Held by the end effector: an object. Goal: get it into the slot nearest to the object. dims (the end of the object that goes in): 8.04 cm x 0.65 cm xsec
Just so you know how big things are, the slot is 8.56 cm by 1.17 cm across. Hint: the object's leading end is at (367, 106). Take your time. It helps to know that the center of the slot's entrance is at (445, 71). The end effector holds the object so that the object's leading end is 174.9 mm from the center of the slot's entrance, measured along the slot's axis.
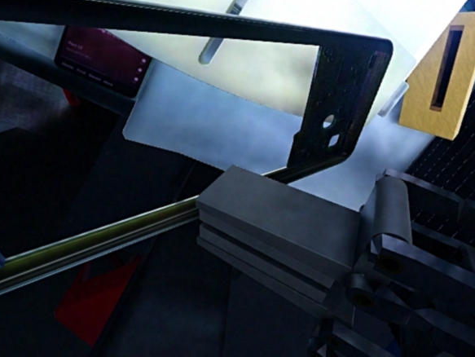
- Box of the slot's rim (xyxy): [430, 30, 462, 107]
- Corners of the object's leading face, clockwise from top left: (385, 46), (395, 50), (352, 154), (345, 148)
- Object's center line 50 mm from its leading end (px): (302, 118)
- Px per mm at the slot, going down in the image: 0.9

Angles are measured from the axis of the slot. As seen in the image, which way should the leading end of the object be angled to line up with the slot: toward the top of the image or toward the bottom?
top

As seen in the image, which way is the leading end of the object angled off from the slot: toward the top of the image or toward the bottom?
bottom

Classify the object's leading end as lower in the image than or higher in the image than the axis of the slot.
Lower

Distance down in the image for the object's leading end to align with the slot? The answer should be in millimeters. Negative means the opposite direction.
-5.0

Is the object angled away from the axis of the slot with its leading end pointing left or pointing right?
Right

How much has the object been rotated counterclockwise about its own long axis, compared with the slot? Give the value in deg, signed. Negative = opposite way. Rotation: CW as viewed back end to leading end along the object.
-13

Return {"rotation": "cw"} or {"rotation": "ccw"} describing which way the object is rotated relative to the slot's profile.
{"rotation": "cw"}
